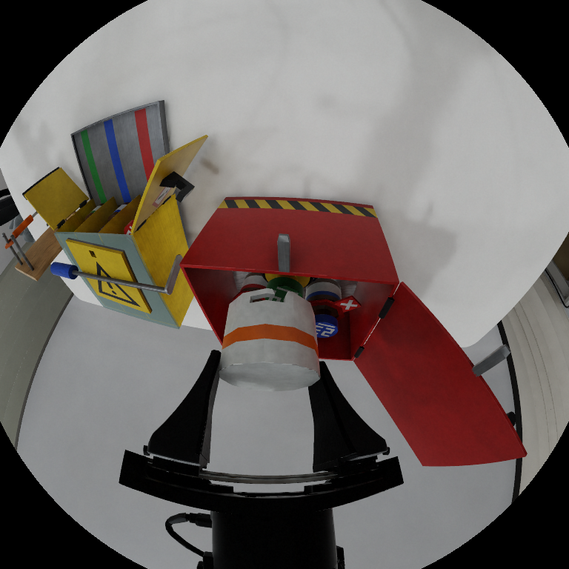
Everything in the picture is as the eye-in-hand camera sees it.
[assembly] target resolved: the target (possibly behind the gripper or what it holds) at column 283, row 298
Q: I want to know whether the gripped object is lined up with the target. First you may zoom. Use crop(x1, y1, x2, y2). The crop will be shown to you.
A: crop(180, 240, 350, 410)
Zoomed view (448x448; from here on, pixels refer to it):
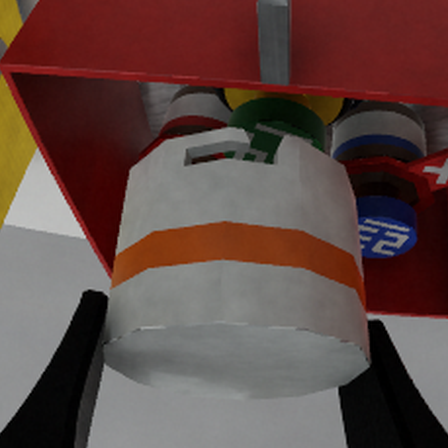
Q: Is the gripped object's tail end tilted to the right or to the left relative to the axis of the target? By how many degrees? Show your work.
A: Leading end at x=240, y=201
30 mm back along its center line: x=237, y=300
If it were straight, that would be at x=220, y=299
The difference has a component of 16.2 px to the right
At about 4.0 px/mm, that's 16.2 / 4.0 = 4.0 mm
Its tail end leans asin(4.0 / 30) = 8° that way, so its leading end points to the left
So: Right, 8 deg
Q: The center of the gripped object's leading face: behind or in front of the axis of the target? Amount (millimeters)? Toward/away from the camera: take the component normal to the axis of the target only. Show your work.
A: Leading end at x=240, y=201, target at x=273, y=155
Gap along the axis ≈ 26.0 mm
Pushed straight on, it lands at x=254, y=130
Its miss has a component of 21.0 px toward the viewer
Scale that way ≈ 1.98 px/mm
Offset = 21.0 / 1.98 = 10.6 mm
So: In front, 10.6 mm
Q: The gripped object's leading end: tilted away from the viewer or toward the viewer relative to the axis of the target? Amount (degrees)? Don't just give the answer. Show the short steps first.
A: Leading end at x=240, y=201
30 mm back along its center line: x=237, y=300
If it were straight, that would be at x=220, y=299
The difference has a component of 0.8 px toward the viewer
At about 1.49 px/mm, that's 0.8 / 1.49 = 0.5 mm
Its tail end leans asin(0.5 / 30) = 1° that way, so its leading end points away from the viewer
So: Away, 1 deg
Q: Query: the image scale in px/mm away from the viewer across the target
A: 1.9
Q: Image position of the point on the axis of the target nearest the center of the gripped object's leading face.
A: x=261, y=224
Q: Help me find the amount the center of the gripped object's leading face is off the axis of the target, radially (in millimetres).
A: 12.7 mm
